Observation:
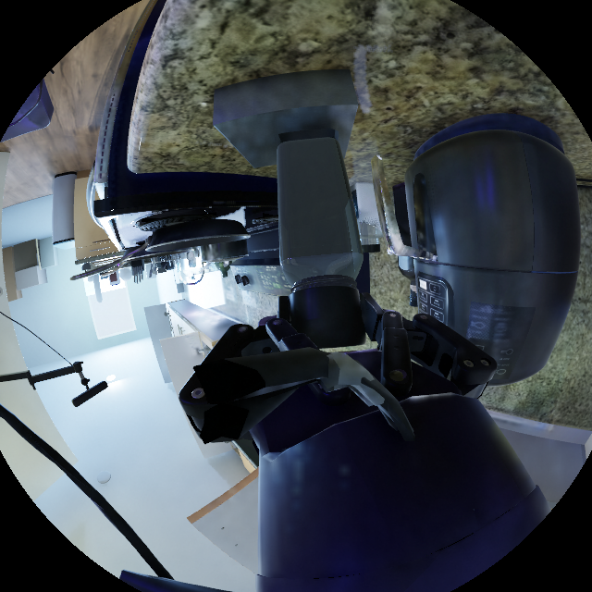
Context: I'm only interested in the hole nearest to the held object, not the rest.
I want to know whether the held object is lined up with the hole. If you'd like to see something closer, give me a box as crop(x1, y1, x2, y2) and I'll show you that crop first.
crop(210, 50, 520, 360)
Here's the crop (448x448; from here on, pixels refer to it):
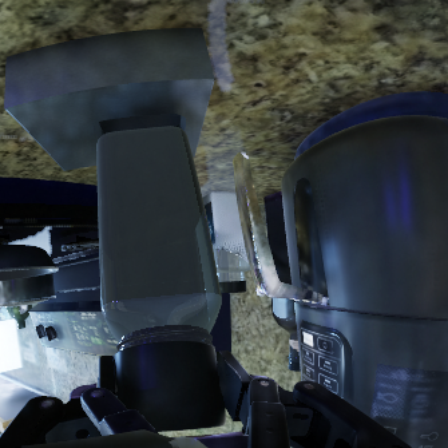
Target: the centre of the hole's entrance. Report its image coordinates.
(141, 135)
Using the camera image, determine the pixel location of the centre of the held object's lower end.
(144, 156)
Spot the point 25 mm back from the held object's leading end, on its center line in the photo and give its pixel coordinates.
(147, 182)
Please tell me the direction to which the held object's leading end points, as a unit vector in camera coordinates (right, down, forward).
[-0.06, -0.98, 0.21]
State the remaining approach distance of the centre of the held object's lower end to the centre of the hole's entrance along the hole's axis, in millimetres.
17 mm
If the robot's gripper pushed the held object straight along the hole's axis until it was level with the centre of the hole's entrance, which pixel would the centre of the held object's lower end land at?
(141, 135)
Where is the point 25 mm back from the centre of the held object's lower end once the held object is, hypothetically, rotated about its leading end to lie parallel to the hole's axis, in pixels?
(147, 190)
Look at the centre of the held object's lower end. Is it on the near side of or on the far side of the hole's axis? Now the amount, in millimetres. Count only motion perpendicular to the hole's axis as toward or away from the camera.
Unclear from this view: somewhere between 7 mm to the near side and 3 mm to the far side. A closer look or another angle would help.
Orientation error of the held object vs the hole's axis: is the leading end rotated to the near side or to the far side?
far side
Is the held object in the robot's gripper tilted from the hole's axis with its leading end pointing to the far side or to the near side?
far side
